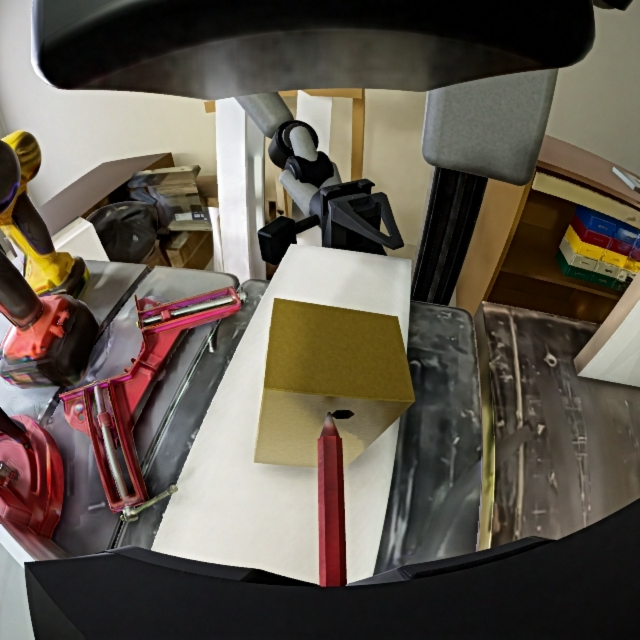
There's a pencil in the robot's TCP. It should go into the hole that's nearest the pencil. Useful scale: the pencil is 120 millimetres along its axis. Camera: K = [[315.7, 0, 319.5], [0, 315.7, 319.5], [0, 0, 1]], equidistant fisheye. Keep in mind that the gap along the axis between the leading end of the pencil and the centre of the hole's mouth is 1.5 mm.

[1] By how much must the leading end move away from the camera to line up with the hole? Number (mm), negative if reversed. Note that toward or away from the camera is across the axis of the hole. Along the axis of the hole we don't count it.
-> +6.3

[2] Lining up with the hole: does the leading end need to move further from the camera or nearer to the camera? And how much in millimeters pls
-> further, 6.3 mm

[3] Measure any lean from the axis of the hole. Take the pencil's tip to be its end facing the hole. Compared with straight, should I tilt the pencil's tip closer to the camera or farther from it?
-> Farther from the camera.

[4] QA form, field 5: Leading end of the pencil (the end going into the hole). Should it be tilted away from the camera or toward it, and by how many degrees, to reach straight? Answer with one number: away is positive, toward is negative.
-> 6°
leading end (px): [329, 411]
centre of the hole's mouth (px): [342, 414]
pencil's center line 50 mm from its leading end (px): [332, 556]
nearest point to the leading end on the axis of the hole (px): [342, 418]
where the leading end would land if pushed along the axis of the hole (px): [328, 407]
